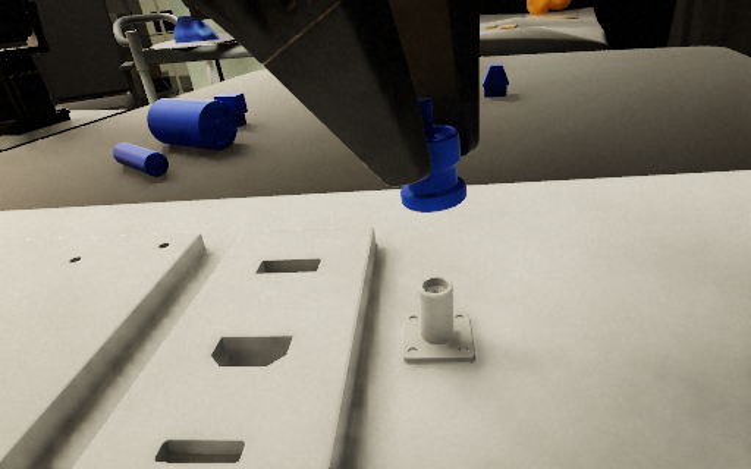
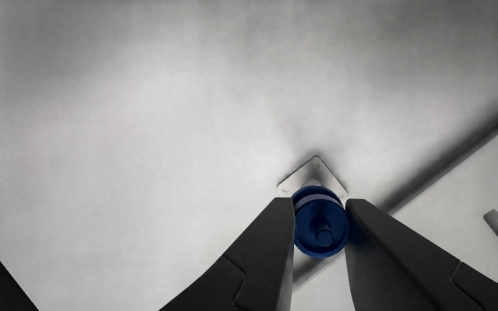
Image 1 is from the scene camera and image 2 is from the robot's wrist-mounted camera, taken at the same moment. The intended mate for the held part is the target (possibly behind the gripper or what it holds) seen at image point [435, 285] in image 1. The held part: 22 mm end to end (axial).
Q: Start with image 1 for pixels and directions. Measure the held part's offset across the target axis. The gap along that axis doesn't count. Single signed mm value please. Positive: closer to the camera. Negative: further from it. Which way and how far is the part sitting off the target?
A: -2.6
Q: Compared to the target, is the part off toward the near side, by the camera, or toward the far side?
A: Toward the far side, 2.6 mm.
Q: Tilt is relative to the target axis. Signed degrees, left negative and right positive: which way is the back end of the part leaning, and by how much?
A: -4°
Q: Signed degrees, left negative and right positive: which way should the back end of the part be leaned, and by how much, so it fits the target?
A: +4°
